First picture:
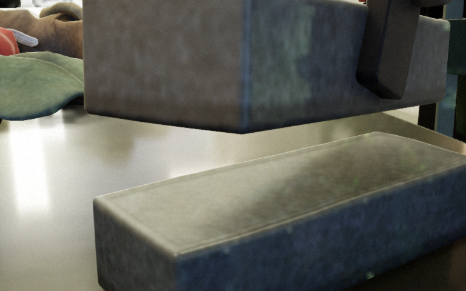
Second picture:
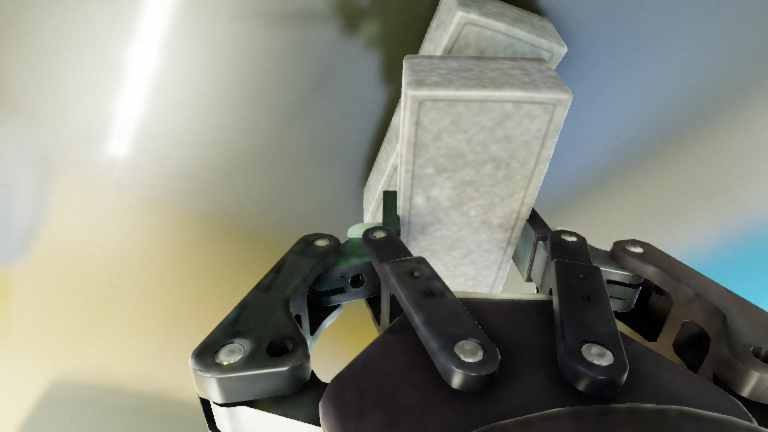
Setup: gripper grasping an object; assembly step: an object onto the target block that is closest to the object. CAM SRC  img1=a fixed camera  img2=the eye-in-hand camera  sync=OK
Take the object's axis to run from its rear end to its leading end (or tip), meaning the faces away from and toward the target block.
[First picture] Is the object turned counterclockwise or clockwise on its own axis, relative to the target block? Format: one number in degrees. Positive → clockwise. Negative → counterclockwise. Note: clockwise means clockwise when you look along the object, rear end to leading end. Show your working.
Across its leading end, its midline runs from (235, 102) to (375, 114)
Matched to the target block, that would run from (250, 101) to (361, 116)
So it's rolled about 17° counterclockwise
=> -17
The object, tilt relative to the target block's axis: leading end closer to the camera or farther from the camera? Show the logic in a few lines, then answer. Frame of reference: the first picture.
If it were straight, the object would be seen about 78° from end-on
It's seen about 85° from end-on
Its rear end leans 85 - 78 = 7° farther from the camera, so its leading end points closer to the camera
=> Closer
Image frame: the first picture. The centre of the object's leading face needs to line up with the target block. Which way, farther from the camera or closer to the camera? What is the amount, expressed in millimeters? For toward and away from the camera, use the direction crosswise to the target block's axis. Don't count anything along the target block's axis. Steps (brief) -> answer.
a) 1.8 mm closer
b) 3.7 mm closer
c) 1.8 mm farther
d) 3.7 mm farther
The first picture: leading end at (299, 107), target block at (305, 174)
The second picture: leading end at (449, 194), target block at (445, 155)
Let g be the gap along the axis, d the offset away from the first picture's camera, and s the offset to the right in the first picture
s ≈ -2.2 mm
In the first picture it looks 20.2 mm out along the axis: 0.95 g + 0.31 d = 20.2
In the second picture it looks 17.9 mm out along the axis: 0.66 g - 0.73 d - 0.18 s = 17.9
Solving: g = 22.5 mm, d = -3.7 mm
=> d
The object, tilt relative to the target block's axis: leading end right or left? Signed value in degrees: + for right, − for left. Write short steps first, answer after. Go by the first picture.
Leading end at (299, 107)
20 mm back along its center line: (302, 41)
If it were straight, that would be at (301, 41)
The difference has a component of 1.7 px right
At about 3.38 px/mm, that's 1.7 / 3.38 = 0.5 mm
Its rear end leans asin(0.5 / 20) = 1° that way, so its leading end points left
=> -1
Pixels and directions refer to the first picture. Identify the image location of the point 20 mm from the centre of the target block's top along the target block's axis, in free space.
(306, 113)
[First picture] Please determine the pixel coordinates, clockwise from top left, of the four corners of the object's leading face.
(81, 115), (325, 94), (445, 102), (243, 137)
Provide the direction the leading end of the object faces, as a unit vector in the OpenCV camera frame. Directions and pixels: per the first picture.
[-0.03, 0.99, 0.16]
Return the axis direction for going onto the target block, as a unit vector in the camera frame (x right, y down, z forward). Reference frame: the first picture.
[0.01, 0.96, 0.26]
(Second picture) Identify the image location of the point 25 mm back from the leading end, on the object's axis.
(456, 233)
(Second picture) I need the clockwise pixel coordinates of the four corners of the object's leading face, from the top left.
(403, 52), (546, 56), (477, 281), (391, 278)
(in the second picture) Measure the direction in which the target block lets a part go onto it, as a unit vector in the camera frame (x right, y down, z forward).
[-0.02, -0.76, 0.66]
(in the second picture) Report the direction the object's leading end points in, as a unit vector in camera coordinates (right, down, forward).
[0.02, -0.68, 0.73]
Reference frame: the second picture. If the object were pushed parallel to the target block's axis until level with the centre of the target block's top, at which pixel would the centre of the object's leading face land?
(443, 162)
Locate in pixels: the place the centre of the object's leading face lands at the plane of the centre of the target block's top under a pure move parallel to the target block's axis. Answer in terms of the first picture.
(298, 177)
